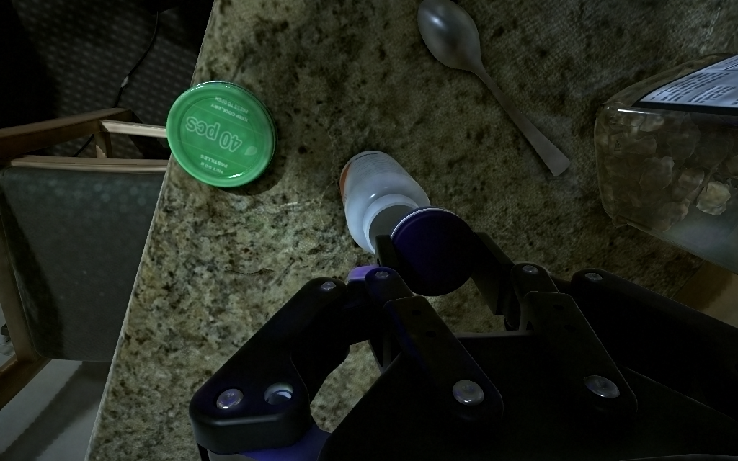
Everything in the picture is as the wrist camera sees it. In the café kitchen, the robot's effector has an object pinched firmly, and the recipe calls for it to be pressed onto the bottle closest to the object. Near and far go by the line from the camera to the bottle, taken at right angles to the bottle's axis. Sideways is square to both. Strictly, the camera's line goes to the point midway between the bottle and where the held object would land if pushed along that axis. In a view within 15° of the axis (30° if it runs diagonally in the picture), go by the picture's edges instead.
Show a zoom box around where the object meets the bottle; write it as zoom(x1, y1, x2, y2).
zoom(350, 140, 550, 340)
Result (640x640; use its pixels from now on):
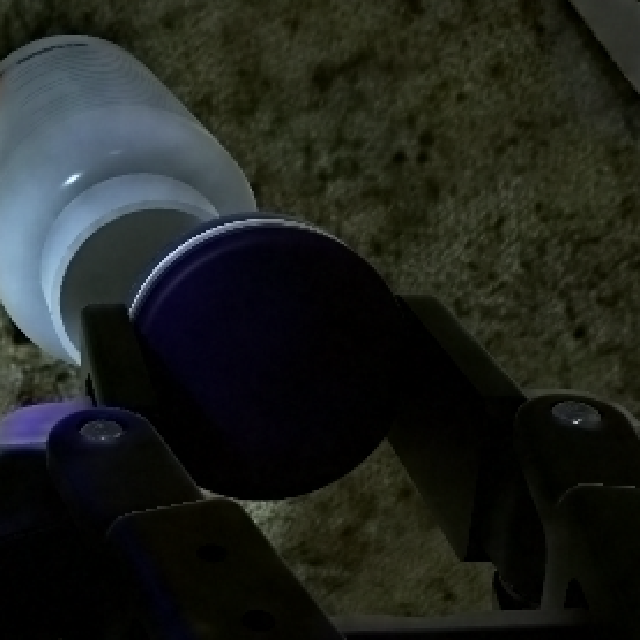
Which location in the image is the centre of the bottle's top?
[152, 296]
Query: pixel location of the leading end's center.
[250, 342]
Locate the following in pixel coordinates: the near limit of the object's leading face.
[185, 230]
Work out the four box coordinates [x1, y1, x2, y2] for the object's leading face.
[117, 211, 382, 467]
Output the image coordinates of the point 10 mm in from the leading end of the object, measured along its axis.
[264, 362]
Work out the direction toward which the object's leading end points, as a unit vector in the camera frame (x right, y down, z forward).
[-0.03, -0.23, 0.97]
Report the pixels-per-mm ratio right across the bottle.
6.0
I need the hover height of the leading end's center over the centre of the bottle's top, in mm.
21.1
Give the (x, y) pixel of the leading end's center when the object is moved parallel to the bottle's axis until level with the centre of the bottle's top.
[214, 288]
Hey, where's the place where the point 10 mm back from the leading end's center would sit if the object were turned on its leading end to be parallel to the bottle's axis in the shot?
[270, 373]
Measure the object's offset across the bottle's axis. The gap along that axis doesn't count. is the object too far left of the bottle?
no
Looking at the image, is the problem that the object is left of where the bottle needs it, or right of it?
It's right of it.
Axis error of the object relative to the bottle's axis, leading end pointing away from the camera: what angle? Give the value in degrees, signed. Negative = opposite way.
11
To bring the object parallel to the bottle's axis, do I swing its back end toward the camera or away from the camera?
away
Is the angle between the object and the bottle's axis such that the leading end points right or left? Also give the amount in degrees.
0 degrees
